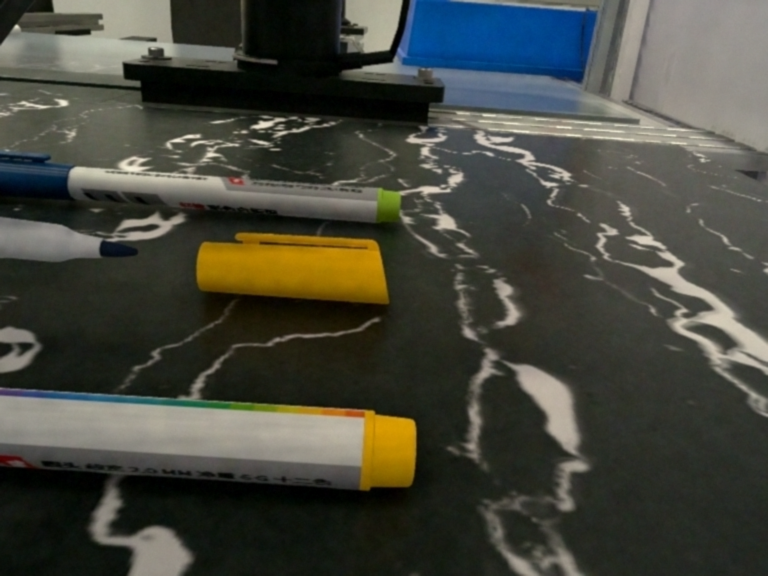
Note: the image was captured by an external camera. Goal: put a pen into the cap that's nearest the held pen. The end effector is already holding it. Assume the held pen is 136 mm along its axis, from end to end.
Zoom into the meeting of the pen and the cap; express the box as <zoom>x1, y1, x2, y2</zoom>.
<zoom>0, 150, 280, 430</zoom>
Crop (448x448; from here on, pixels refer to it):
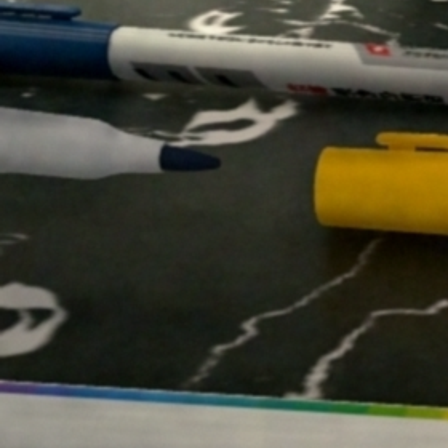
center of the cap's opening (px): [324, 186]
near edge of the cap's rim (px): [315, 186]
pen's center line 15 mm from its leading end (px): [106, 151]
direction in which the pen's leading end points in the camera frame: [0.99, 0.11, 0.05]
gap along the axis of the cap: 0.0123 m
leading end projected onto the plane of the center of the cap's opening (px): [314, 169]
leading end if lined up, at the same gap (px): [235, 181]

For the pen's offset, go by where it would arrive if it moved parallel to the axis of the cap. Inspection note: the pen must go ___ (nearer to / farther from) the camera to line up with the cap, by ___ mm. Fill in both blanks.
Farther from, 5.9 mm

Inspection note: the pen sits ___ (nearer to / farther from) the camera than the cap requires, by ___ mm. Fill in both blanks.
Nearer to, 5.9 mm

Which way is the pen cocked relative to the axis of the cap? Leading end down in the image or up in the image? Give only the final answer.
down

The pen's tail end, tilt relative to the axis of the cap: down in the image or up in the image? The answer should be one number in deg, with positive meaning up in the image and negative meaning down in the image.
3
